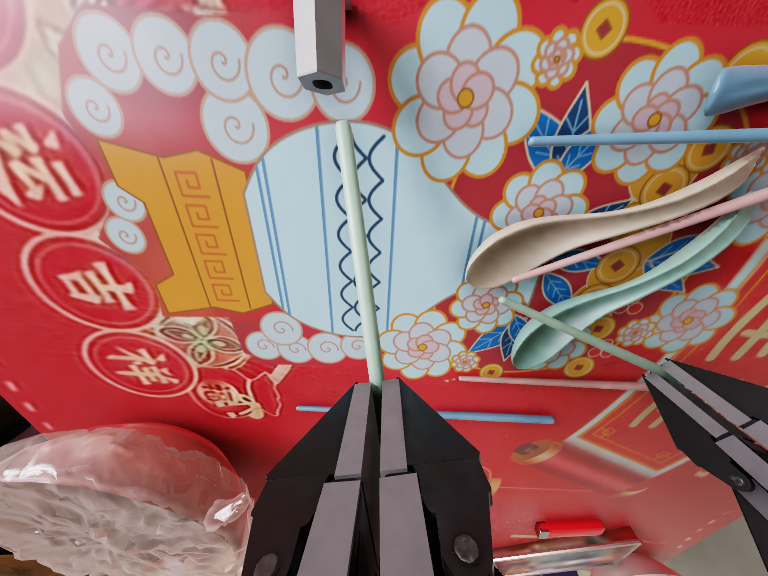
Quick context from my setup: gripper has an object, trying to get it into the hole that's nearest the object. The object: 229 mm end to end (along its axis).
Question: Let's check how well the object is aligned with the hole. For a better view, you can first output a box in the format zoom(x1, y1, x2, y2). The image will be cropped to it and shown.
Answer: zoom(290, 40, 430, 180)
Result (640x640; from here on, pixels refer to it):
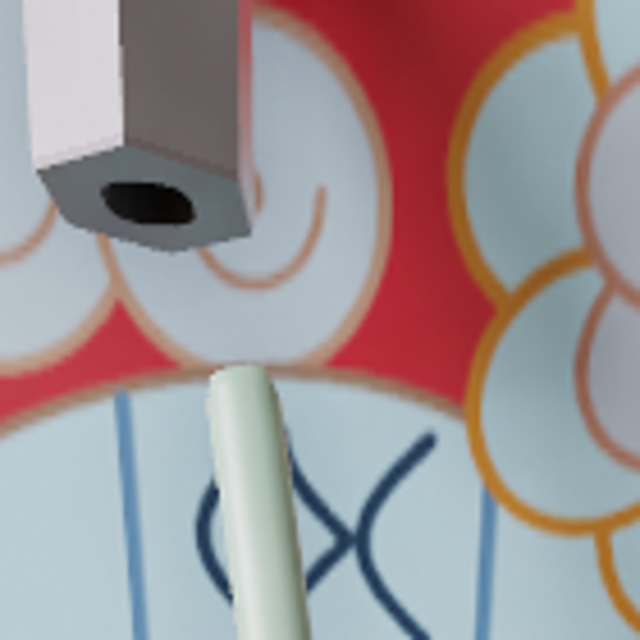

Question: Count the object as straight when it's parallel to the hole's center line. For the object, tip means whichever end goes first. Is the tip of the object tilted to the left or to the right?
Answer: The tip is tilted to the left.

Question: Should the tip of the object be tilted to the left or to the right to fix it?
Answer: The tip should be tilted to the right.

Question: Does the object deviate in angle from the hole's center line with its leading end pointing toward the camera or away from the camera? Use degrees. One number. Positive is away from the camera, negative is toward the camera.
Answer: 19.8

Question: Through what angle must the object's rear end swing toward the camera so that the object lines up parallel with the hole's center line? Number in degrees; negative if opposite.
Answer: -19.8

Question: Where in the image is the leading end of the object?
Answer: (241, 378)

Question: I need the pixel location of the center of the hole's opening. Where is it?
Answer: (149, 204)

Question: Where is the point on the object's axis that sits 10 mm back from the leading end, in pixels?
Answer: (257, 495)

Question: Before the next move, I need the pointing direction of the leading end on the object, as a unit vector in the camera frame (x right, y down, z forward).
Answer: [-0.13, -0.99, 0.02]

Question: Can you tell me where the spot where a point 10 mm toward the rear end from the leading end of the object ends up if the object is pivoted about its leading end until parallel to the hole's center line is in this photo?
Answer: (242, 512)

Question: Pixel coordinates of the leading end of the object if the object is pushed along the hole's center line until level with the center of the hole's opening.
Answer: (239, 212)
